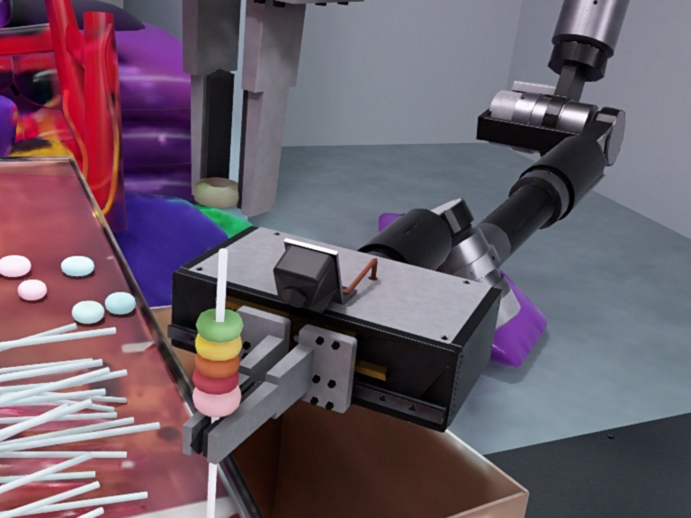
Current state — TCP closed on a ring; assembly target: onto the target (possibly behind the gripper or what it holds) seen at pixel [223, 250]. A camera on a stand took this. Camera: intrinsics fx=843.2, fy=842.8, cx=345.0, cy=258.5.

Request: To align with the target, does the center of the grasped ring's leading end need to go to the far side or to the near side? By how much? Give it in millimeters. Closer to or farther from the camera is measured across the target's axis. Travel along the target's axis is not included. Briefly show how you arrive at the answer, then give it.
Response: Leading end at (217, 202), target at (223, 250)
Gap along the axis ≈ 17.3 mm
Pushed straight on, it lands at (215, 246)
Its miss has a component of 3.6 px to the far side
Scale that way ≈ 1.04 px/mm
Offset = 3.6 / 1.04 = 3.5 mm
Final answer: near side, 3.5 mm
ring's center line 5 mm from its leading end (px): (218, 189)
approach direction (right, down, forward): [-0.11, 0.92, 0.39]
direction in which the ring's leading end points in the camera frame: [-0.11, 0.92, 0.38]
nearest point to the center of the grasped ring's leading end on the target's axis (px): (226, 206)
